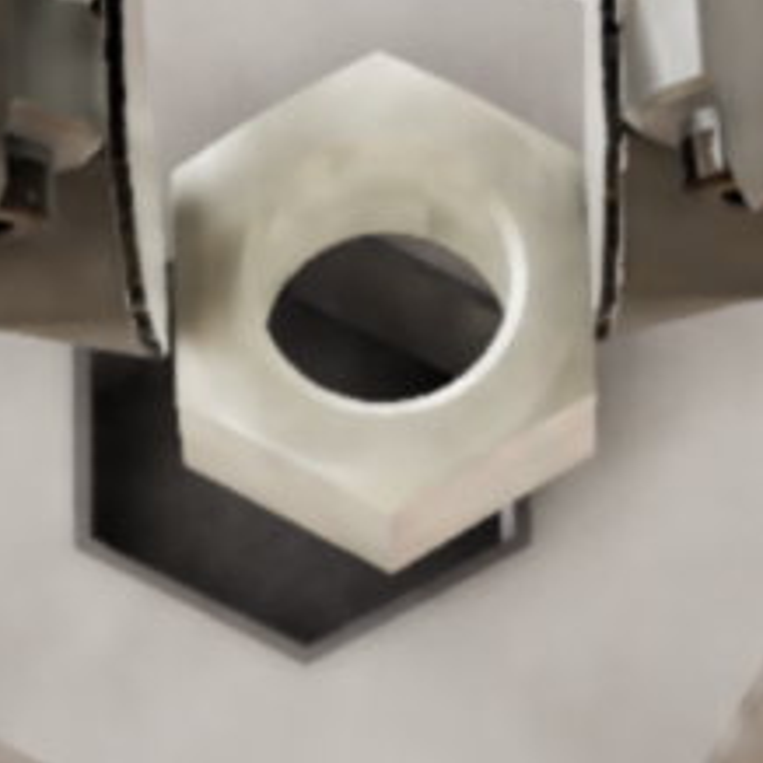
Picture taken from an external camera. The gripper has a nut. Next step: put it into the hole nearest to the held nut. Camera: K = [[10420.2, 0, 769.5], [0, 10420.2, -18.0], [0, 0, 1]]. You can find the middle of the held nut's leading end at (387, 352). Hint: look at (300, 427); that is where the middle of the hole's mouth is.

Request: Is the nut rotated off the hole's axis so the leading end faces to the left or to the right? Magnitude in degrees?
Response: right, 2°
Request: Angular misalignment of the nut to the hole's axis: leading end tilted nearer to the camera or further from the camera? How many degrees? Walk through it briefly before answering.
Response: Leading end at (387, 352)
10 mm back along its center line: (384, 298)
If it were straight, that would be at (397, 255)
The difference has a component of 41.5 px nearer to the camera
At about 18.72 px/mm, that's 41.5 / 18.72 = 2.2 mm
Its rear end leans asin(2.2 / 10) = 13° that way, so its leading end points further from the camera
Answer: further, 13°
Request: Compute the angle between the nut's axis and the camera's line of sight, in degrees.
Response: 15°
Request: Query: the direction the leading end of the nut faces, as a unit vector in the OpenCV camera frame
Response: [-0.02, 0.29, 0.96]
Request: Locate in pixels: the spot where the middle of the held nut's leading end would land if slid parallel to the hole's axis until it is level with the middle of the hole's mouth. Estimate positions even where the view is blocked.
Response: (382, 391)
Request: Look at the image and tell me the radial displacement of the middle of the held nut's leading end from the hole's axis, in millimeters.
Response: 4.5 mm
